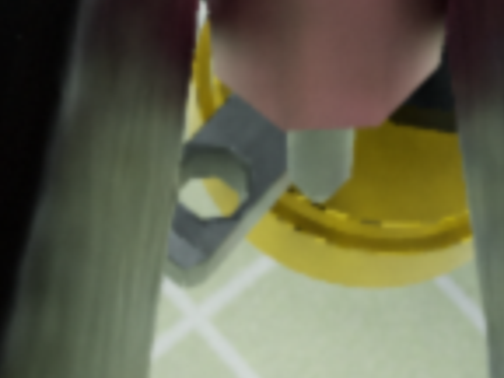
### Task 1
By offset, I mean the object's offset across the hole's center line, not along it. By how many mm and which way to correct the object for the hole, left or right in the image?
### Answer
9.1 mm left

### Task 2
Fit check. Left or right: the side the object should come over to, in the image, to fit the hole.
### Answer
Left

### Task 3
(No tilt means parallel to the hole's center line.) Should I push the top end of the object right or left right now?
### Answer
Right

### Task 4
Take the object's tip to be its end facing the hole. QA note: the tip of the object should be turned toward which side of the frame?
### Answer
Left

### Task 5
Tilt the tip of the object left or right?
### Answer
Left

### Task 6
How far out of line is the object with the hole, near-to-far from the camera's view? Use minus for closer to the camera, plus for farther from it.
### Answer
-2.7 mm
